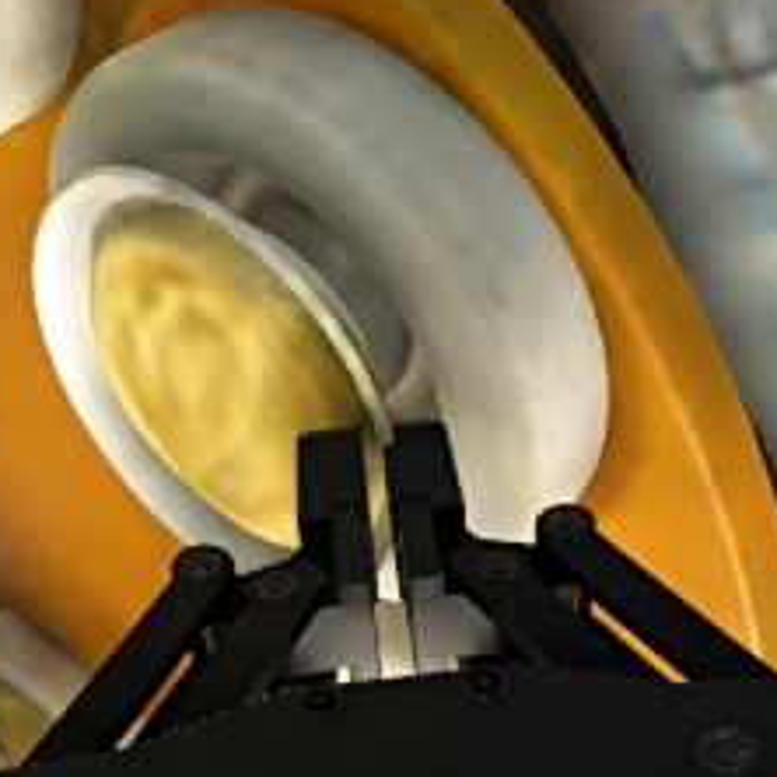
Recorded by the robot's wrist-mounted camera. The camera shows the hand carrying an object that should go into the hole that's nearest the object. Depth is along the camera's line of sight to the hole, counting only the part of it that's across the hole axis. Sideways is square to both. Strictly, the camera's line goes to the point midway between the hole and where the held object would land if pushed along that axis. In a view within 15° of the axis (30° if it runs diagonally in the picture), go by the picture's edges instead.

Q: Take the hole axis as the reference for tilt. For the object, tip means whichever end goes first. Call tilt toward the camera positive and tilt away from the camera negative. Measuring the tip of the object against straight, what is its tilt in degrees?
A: -2°

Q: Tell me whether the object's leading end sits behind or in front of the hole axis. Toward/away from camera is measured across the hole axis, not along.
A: In front

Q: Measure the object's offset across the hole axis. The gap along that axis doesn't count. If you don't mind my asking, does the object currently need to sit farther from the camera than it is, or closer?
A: farther
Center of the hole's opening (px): [263, 354]
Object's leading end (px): [263, 350]
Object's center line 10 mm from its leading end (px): [219, 383]
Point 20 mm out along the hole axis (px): [172, 422]
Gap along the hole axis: 0.0024 m
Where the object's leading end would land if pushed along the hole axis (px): [274, 342]
